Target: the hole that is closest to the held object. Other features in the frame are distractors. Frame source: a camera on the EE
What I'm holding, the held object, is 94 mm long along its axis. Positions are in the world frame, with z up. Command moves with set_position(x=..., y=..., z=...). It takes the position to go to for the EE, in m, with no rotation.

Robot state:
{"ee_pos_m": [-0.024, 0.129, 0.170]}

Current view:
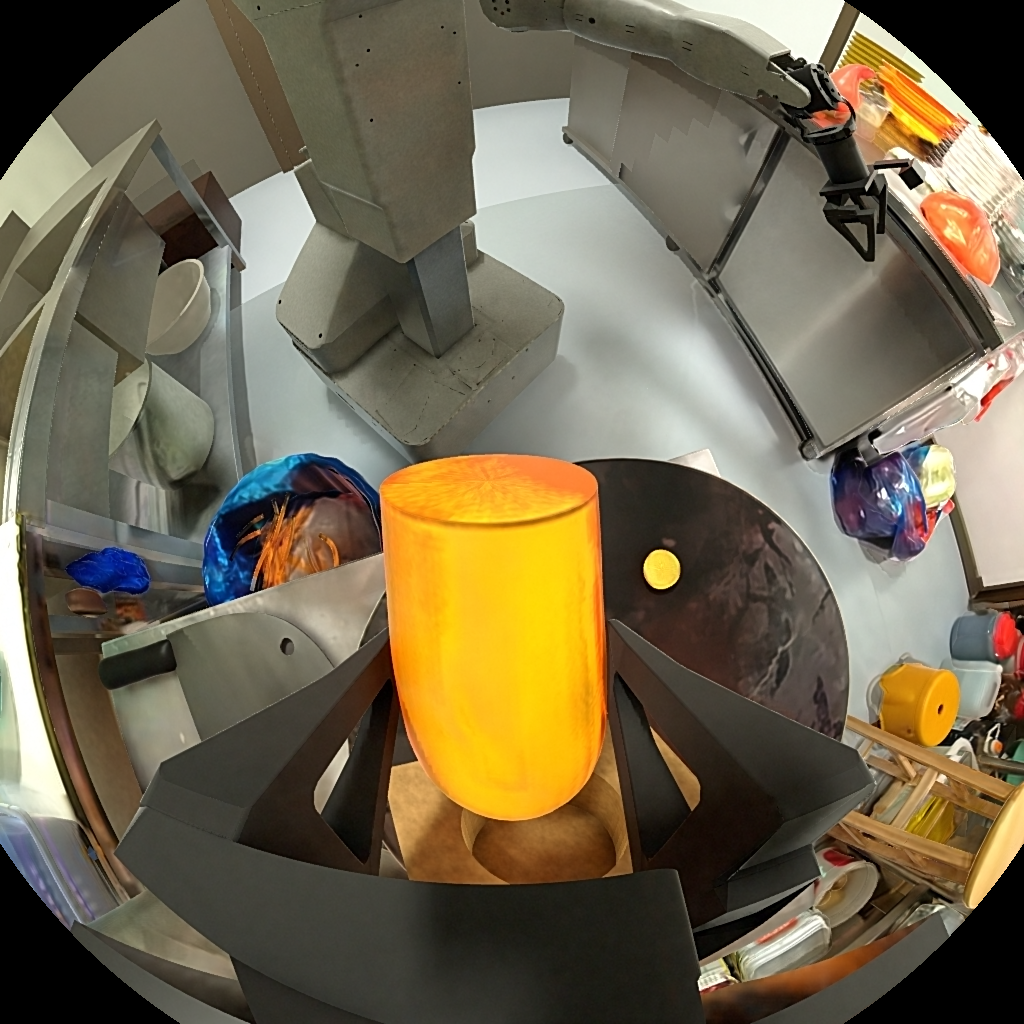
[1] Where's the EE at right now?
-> [-0.024, 0.129, 0.170]
